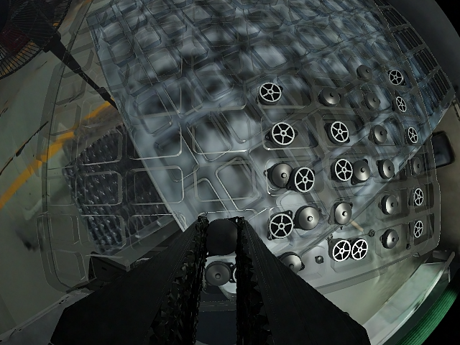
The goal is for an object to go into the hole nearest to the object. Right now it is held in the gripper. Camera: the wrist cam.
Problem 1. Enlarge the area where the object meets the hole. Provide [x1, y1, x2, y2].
[140, 170, 290, 320]
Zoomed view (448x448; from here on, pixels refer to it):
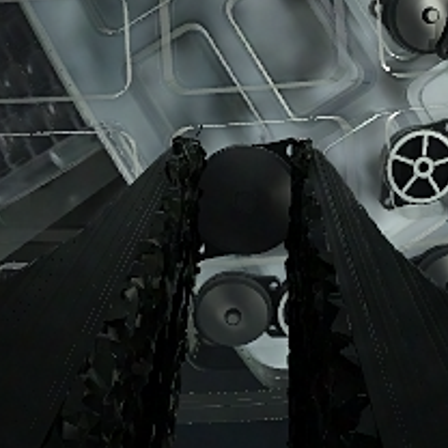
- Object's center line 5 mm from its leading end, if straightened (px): [245, 205]
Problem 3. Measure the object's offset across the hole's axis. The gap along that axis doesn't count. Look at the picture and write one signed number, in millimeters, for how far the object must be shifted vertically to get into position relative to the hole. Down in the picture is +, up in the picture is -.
+2 mm
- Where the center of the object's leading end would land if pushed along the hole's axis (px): [247, 171]
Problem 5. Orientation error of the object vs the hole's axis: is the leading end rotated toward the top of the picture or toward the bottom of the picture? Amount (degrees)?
Down, 8.5°
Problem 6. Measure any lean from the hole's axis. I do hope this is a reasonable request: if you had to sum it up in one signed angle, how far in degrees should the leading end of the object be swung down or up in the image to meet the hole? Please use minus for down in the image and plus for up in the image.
+8.5°
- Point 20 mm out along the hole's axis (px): [266, 197]
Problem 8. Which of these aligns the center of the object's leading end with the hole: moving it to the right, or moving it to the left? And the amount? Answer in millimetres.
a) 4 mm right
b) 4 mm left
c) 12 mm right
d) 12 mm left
a
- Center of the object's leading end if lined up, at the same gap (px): [267, 210]
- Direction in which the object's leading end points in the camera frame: [-0.04, 0.26, 0.97]
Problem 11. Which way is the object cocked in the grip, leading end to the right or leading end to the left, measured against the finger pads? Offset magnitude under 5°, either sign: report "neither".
neither
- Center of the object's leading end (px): [245, 199]
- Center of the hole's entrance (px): [264, 180]
